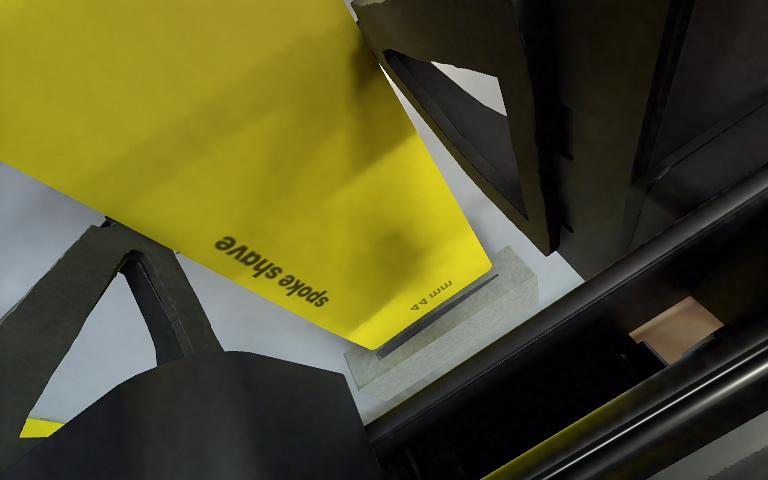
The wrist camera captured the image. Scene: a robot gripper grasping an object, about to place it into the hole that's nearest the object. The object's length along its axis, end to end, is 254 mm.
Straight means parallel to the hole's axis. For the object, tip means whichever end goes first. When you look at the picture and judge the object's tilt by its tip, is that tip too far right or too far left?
The tip is too far right.
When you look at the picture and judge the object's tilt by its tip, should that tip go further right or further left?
The tip should go further left.
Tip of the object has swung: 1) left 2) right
2
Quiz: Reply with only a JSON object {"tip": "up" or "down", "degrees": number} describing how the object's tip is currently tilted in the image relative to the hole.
{"tip": "down", "degrees": 2}
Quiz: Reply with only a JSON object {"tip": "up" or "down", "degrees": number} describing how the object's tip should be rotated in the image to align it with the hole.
{"tip": "up", "degrees": 2}
